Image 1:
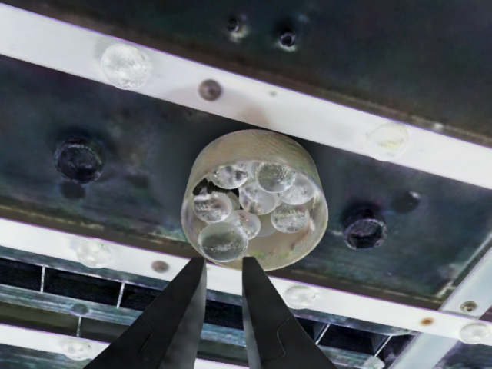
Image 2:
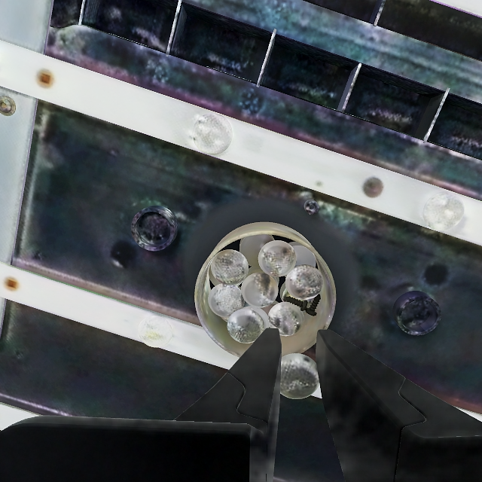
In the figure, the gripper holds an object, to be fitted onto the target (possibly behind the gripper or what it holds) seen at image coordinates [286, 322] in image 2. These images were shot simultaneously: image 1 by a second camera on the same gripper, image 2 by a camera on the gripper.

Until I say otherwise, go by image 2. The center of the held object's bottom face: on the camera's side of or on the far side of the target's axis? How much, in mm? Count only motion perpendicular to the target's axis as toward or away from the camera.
Far side, 0.2 mm
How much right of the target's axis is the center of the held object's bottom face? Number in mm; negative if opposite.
0.5
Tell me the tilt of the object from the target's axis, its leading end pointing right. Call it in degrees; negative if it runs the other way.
0.6
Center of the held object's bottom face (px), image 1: (222, 240)
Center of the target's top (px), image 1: (228, 176)
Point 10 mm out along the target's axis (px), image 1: (227, 192)
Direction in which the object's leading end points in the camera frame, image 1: [-0.01, -0.62, 0.79]
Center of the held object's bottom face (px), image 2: (295, 374)
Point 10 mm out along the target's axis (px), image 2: (288, 335)
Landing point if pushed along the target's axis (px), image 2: (287, 323)
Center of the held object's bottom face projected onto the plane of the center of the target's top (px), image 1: (227, 176)
